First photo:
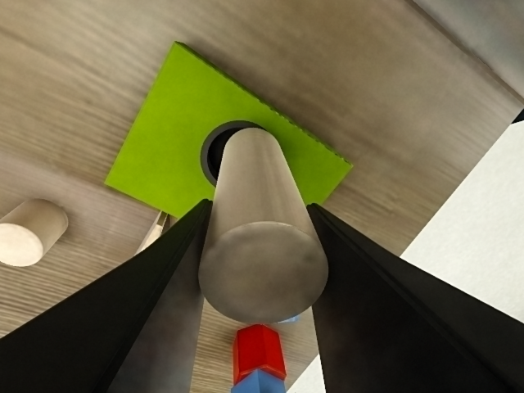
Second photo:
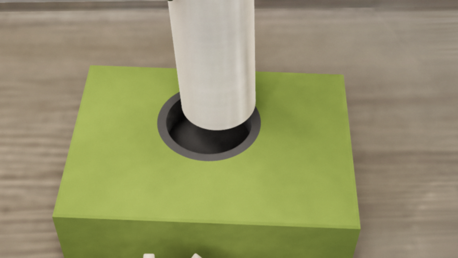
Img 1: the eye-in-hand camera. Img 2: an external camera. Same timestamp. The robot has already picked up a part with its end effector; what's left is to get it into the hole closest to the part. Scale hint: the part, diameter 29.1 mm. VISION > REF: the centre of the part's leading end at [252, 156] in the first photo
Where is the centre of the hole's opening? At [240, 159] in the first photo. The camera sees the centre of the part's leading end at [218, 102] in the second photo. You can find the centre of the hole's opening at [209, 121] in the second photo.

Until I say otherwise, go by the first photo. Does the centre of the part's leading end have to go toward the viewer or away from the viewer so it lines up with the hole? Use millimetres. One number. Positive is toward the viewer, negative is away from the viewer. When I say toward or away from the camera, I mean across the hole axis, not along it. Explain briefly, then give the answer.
The first photo: leading end at [252, 156], hole at [240, 159]
The second photo: leading end at [218, 102], hole at [209, 121]
Let g be the gap along the axis, d the offset away from the first photo's camera, and s the offset to the right in the first photo
s ≈ 6.6 mm
In the first photo it looks -0.8 mm out along the axis: 0.33 g + 0.94 d - 0.06 s = -0.8
In the second photo it looks 7.3 mm out along the axis: 0.68 g - 0.56 d + 0.48 s = 7.3
Solving: g = 4.4 mm, d = -2.0 mm
So: -2.0

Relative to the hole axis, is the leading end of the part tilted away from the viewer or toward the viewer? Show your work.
If it were straight, the part would be seen about 19° from end-on
It's seen about 18° from end-on
Its rear end leans 19 - 18 = 1° toward the viewer, so its leading end points away from the viewer
So: Away

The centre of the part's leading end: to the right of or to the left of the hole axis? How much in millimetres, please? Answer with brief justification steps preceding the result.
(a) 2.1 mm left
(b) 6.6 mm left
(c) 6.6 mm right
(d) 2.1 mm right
Leading end at [252, 156], hole at [240, 159]
Gap along the axis ≈ 4.4 mm
Pushed straight in, it lands at [251, 153]
Its miss has a component of 12.8 px to the right
Scale that way ≈ 1.93 px/mm
Offset = 12.8 / 1.93 = 6.6 mm
So: c

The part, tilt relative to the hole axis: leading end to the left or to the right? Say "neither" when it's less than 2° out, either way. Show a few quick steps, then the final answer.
Leading end at [252, 156]
50 mm back along its center line: [256, 201]
If it were straight, that would be at [264, 203]
The difference has a component of 7.6 px to the left
At about 2.89 px/mm, that's 7.6 / 2.89 = 2.6 mm
Its rear end leans asin(2.6 / 50) = 3° that way, so its leading end points to the right
So: Right

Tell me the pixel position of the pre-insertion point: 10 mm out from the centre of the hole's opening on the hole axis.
[240, 166]

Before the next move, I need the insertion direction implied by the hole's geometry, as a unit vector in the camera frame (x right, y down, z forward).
[-0.12, -0.45, 0.89]

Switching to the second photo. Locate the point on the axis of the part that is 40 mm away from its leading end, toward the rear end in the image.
[212, 23]

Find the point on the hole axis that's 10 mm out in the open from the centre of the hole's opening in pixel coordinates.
[209, 103]

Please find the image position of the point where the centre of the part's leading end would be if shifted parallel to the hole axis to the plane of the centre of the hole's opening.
[218, 110]
